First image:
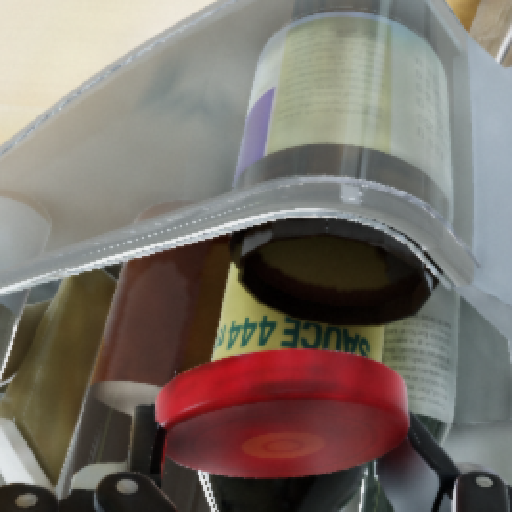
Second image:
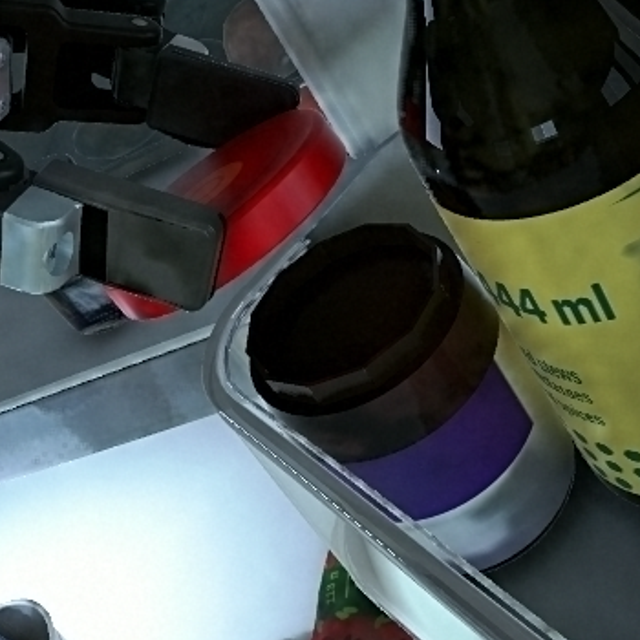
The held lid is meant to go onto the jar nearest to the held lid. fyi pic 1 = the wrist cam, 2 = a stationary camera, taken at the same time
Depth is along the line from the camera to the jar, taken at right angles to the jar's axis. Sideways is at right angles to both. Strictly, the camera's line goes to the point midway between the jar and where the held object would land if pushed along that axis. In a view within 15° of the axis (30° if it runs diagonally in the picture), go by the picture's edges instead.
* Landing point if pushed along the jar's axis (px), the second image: (311, 335)
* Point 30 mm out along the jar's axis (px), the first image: (320, 387)
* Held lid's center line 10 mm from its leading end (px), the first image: (283, 442)
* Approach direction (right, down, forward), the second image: [0.48, 0.68, 0.55]
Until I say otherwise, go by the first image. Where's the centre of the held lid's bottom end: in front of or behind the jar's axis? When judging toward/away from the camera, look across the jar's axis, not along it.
In front
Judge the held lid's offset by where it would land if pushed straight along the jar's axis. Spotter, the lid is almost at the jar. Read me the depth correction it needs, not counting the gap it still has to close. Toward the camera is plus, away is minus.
-8 mm
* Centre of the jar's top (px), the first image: (332, 287)
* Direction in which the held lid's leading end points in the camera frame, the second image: [0.57, 0.74, 0.35]
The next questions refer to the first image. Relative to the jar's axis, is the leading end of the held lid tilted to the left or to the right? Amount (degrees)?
12° left
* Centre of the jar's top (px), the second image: (338, 298)
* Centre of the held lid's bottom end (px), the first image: (281, 405)
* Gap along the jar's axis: 3.9 cm
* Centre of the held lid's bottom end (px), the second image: (233, 227)
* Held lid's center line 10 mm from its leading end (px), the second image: (207, 193)
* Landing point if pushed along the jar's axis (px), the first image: (301, 269)
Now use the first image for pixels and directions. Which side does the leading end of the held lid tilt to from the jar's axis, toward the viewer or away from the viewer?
Away
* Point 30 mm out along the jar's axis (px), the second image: (282, 216)
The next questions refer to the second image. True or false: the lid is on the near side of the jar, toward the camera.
True
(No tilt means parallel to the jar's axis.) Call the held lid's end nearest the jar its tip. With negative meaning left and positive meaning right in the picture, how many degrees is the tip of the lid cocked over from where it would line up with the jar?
2°
